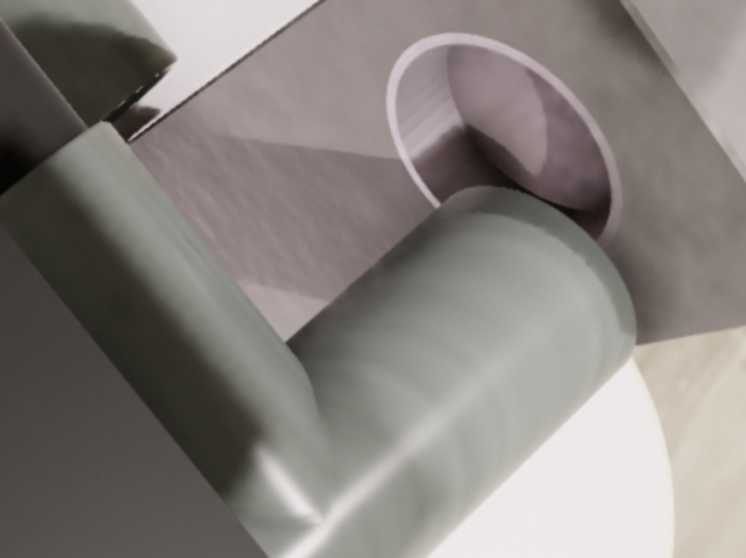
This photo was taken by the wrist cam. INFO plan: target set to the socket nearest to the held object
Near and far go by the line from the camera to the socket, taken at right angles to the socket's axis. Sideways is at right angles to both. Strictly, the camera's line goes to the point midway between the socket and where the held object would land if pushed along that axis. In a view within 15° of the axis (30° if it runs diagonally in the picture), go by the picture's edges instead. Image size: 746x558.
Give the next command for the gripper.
Move the held object 15.1 mm up in the image and 10.8 mm toward the camera. Then push it straight in.

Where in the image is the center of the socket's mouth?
(497, 155)

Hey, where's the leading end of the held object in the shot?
(533, 282)

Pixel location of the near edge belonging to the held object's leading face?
(592, 234)

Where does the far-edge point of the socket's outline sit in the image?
(446, 209)

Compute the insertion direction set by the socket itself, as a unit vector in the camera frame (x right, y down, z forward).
[0.72, -0.64, 0.27]

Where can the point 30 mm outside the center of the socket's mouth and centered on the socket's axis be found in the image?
(340, 299)

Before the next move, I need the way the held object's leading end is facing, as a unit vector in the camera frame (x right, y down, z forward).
[0.73, -0.63, 0.26]

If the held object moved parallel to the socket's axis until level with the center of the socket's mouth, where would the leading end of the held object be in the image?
(543, 272)

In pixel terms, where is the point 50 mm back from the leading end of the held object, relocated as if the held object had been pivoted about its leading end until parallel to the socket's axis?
(277, 528)
